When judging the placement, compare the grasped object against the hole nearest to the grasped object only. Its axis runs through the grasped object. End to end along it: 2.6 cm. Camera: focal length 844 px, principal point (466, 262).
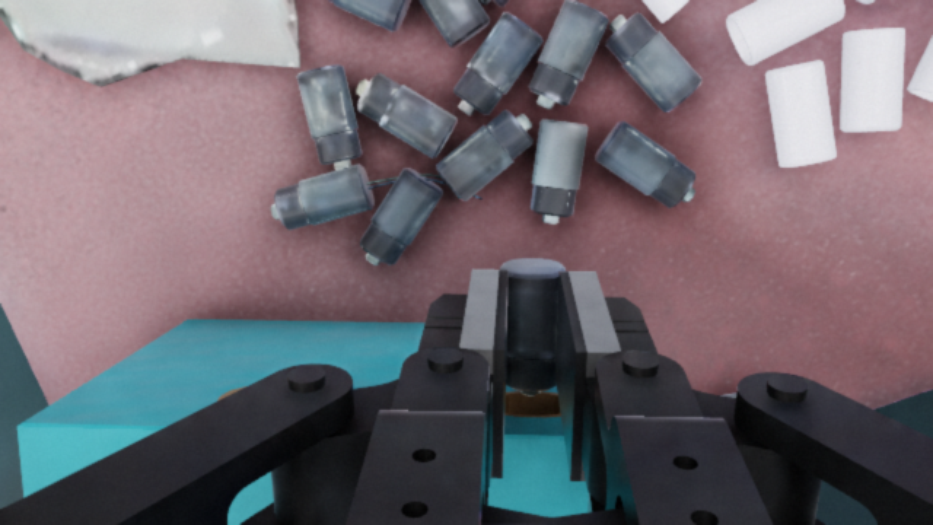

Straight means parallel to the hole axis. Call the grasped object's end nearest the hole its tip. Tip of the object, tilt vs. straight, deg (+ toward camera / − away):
-9°
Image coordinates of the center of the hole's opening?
(532, 403)
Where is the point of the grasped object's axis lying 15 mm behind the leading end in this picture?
(531, 322)
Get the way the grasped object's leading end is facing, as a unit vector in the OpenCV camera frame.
[0.01, 0.94, 0.33]
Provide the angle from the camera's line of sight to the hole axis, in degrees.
70
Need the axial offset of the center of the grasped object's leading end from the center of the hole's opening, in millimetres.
2.5
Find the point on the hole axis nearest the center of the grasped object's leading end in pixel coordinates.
(532, 391)
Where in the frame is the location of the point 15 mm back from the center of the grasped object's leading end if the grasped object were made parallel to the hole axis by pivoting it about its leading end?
(531, 318)
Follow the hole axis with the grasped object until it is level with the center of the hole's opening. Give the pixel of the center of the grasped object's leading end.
(530, 404)
